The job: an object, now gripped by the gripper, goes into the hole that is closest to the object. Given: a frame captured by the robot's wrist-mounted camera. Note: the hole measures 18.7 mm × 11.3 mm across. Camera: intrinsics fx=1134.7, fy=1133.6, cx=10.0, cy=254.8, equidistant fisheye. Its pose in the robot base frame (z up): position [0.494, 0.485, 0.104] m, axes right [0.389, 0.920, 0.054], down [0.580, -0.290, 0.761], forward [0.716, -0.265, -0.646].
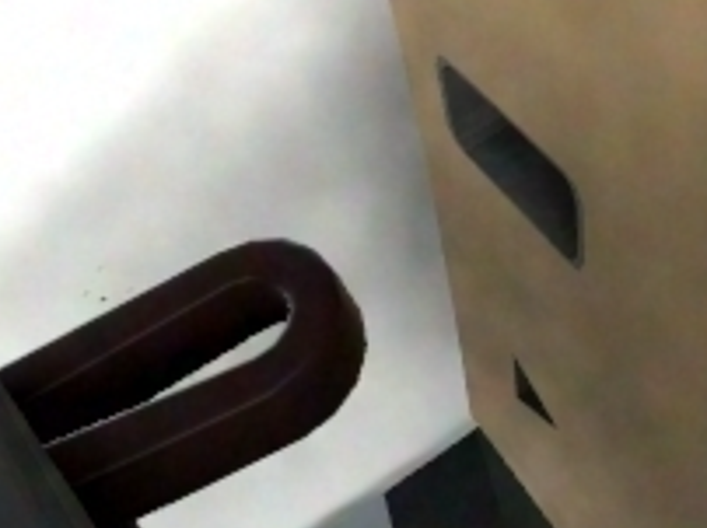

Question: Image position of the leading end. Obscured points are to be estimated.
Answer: (350, 293)
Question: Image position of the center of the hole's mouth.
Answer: (509, 161)
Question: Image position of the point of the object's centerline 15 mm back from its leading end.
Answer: (186, 380)
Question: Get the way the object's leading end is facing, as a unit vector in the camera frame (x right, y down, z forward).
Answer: [0.82, -0.47, -0.32]
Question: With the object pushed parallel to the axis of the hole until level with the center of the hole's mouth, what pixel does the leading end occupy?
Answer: (537, 173)
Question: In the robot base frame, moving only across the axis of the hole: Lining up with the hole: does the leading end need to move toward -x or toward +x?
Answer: +x
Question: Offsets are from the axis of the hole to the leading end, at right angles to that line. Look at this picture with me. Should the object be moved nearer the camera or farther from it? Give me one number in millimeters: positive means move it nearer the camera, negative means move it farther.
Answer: -4.1 mm
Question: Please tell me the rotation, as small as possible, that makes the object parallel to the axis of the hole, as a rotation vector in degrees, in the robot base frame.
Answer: [-11, -3, -9]
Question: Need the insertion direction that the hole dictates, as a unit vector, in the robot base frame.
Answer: [-0.02, 0.95, -0.30]
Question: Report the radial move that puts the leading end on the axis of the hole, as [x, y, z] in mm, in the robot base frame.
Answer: [2.2, -1.2, -3.9]
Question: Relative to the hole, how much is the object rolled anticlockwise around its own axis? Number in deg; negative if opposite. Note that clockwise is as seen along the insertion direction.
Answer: 7
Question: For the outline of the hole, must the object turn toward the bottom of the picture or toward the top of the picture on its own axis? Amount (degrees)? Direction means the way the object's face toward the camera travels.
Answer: down, 7 degrees
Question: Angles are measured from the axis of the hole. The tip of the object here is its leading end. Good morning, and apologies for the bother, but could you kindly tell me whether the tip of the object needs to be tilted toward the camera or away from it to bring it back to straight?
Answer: Away
